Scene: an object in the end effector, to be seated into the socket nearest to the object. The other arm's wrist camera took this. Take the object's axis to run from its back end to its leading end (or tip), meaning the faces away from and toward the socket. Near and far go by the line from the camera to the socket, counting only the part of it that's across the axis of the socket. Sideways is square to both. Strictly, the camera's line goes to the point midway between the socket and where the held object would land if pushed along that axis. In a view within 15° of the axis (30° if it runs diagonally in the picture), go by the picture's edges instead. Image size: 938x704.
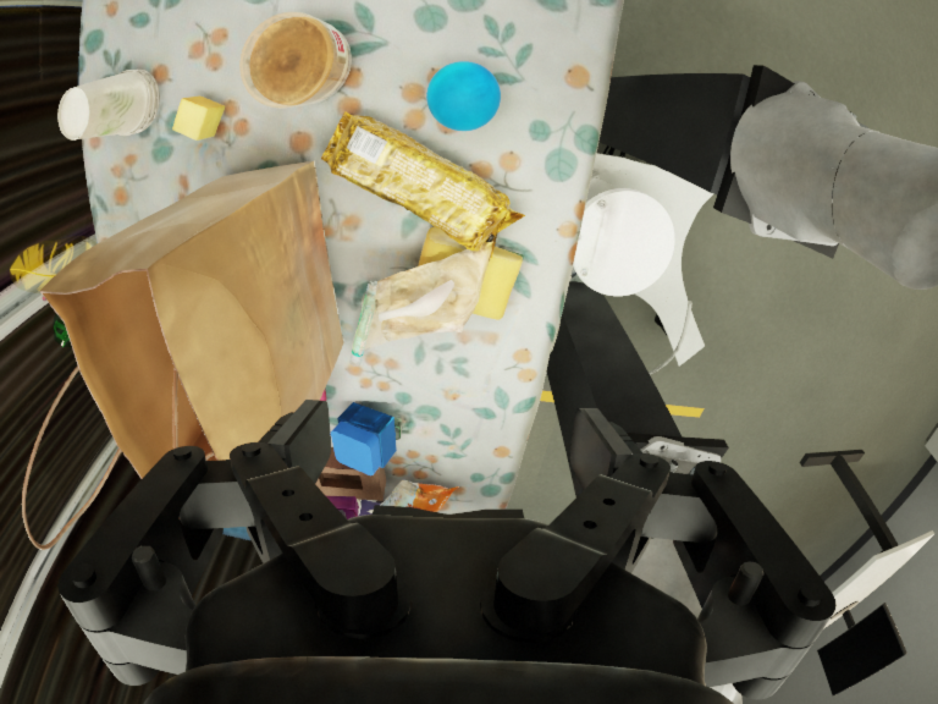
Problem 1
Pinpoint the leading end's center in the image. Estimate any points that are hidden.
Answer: [335, 500]
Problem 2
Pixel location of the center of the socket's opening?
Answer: [340, 481]
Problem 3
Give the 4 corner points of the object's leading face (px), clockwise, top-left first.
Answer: [310, 494], [355, 496], [359, 506], [316, 504]
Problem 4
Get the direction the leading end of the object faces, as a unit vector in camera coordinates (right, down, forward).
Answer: [-0.06, -0.69, 0.72]
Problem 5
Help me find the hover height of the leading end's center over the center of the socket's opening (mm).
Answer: 35.6 mm
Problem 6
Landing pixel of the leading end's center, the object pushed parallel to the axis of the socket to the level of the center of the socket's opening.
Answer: [340, 481]
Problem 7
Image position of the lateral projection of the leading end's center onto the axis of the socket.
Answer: [334, 500]
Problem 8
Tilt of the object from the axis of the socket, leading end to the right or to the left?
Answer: left
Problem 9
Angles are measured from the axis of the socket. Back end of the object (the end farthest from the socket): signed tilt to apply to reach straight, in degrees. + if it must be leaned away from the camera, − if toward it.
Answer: -8.5°
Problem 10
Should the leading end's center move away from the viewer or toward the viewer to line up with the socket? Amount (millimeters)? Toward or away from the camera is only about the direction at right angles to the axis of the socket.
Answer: Unclear from this view: probably between 6.0 mm toward and 7.0 mm away. A closer look or another angle would help.
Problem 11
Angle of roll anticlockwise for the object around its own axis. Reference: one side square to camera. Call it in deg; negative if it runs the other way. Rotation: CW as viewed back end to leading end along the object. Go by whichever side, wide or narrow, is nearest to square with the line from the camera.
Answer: 14.7
